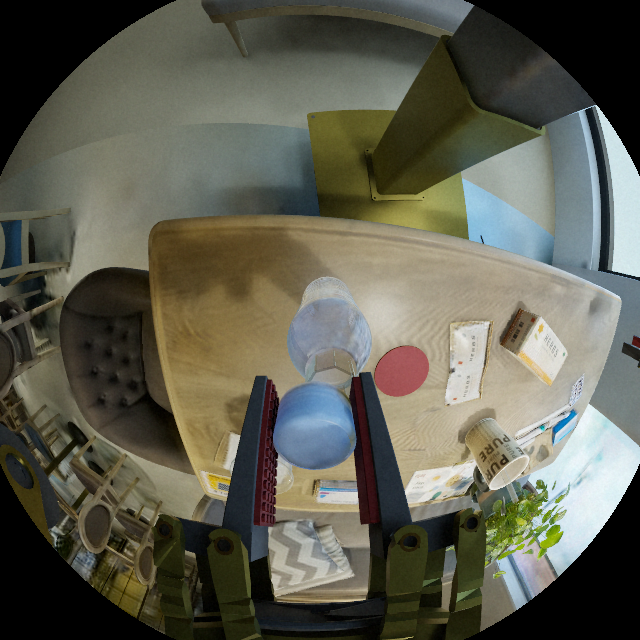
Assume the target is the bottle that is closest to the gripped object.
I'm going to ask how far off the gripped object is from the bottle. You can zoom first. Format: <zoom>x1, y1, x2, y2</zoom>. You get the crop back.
<zoom>250, 320, 410, 480</zoom>
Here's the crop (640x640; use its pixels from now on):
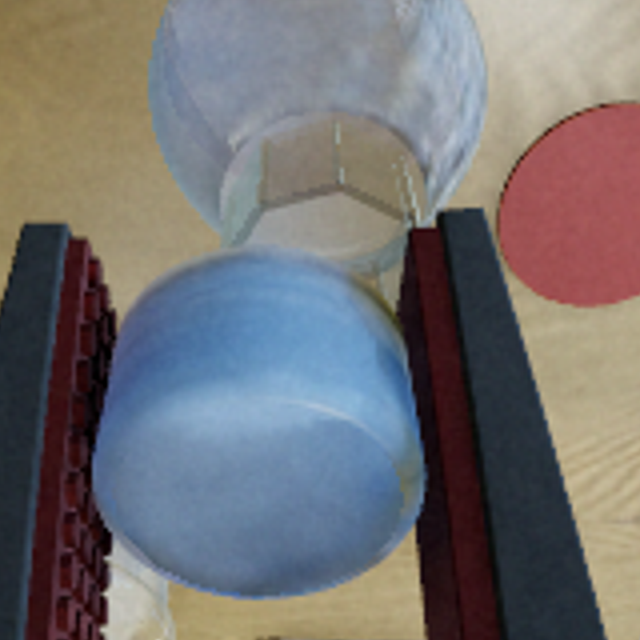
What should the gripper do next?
Shift the gripped object 7.6 mm right and 1.9 mm to the near side. Then slide it straight on.
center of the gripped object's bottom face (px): (260, 362)
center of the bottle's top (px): (326, 277)
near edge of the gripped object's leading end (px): (257, 239)
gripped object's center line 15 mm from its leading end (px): (258, 454)
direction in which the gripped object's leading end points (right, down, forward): [0.00, -0.28, 0.96]
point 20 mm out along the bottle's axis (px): (332, 380)
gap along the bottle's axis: 14.4 mm
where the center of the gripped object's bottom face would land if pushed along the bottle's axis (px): (264, 290)
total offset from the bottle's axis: 7.9 mm
